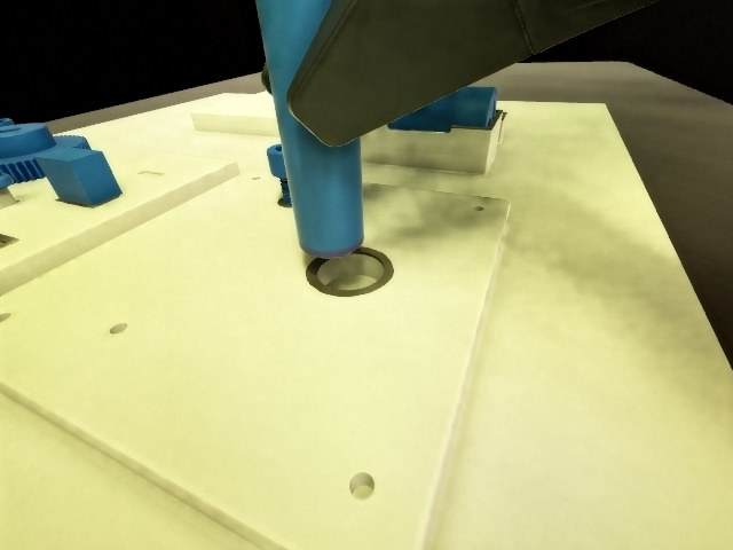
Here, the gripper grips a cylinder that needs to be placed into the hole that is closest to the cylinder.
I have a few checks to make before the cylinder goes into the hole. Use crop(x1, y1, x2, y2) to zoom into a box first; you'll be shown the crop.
crop(130, 0, 560, 430)
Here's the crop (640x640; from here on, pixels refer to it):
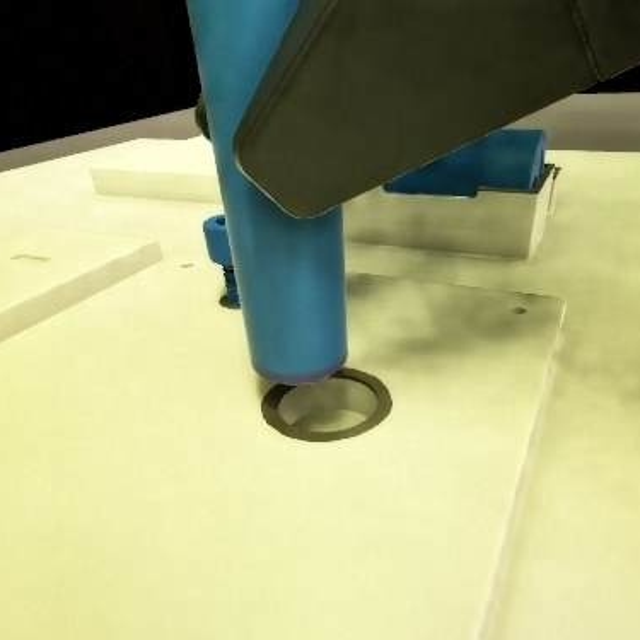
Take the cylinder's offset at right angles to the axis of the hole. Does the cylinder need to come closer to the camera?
Yes.
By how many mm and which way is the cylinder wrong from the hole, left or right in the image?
3.9 mm left
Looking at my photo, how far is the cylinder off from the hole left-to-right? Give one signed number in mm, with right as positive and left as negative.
-3.9 mm
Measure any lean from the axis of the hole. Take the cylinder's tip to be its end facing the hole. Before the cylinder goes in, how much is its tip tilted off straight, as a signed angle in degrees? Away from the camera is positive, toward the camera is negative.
+3.1°
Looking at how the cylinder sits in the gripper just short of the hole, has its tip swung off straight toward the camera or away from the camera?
Its tip has swung 3.1° away from the camera.
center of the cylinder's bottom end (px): (299,357)
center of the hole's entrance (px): (327,400)
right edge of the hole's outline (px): (377,395)
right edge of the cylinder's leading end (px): (347,353)
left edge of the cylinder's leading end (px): (251,362)
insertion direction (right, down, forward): [0.05, 0.81, 0.59]
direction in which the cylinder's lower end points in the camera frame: [0.03, 0.78, 0.63]
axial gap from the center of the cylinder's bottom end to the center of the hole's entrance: 7.1 mm
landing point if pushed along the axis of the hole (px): (304,393)
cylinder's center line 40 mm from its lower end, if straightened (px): (265,70)
